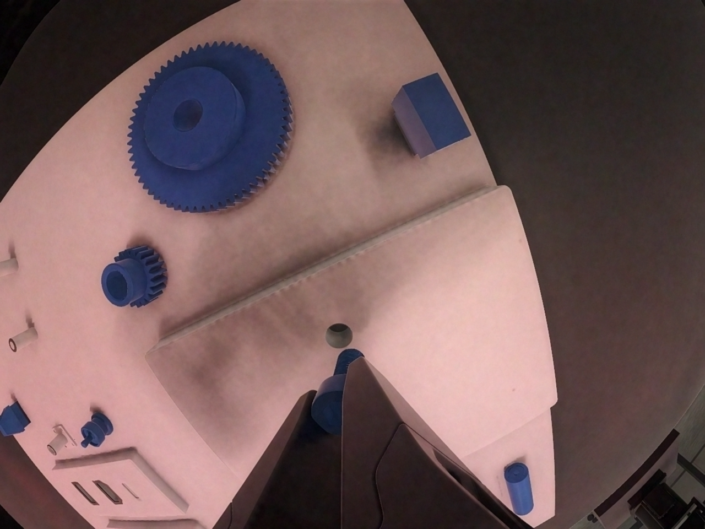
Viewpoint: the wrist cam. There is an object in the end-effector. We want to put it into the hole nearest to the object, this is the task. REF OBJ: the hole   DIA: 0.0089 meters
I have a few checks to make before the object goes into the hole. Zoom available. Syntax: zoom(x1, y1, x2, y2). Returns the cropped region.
zoom(290, 300, 390, 400)
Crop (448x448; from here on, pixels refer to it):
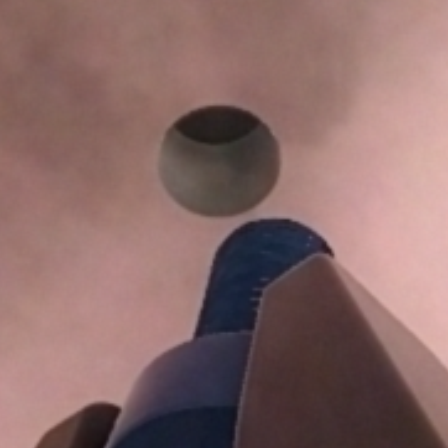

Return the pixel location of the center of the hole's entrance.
(219, 163)

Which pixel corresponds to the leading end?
(275, 270)

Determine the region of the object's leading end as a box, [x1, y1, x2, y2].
[213, 215, 337, 322]

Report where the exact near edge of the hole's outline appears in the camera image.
(213, 106)

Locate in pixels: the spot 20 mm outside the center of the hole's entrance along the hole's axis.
(226, 294)

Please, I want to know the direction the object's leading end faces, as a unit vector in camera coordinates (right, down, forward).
[0.08, -0.15, 0.99]

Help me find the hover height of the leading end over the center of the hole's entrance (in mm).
11.8 mm

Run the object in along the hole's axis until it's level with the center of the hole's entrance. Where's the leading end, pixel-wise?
(265, 196)

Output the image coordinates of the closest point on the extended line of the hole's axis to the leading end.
(223, 234)

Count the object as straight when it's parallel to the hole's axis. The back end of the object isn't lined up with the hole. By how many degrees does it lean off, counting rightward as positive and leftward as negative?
-8°

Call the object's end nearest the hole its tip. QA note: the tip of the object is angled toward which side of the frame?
Right

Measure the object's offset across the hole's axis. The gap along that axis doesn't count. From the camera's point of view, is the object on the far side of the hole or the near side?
The far side

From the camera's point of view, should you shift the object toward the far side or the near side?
The near side

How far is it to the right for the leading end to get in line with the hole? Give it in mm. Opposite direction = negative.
-3.2

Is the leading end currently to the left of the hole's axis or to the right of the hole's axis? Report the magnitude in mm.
Right, 3.2 mm
